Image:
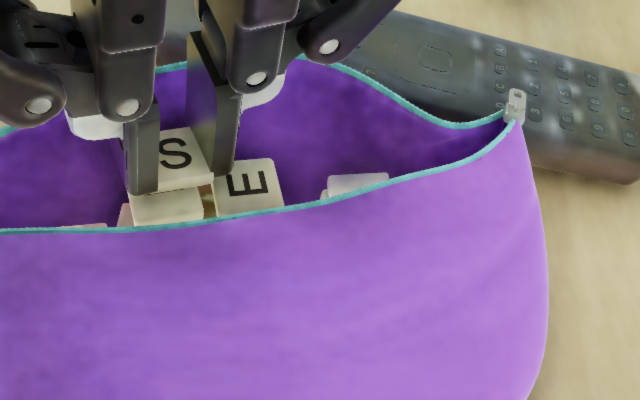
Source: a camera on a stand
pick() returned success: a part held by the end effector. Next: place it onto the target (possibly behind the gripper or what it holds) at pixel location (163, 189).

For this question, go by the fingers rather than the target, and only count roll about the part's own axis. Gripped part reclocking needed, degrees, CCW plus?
+5°
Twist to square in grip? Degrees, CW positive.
-5°
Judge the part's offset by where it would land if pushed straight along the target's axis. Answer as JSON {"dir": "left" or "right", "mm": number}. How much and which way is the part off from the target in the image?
{"dir": "right", "mm": 2.9}
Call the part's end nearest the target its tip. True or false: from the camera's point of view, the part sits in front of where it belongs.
False
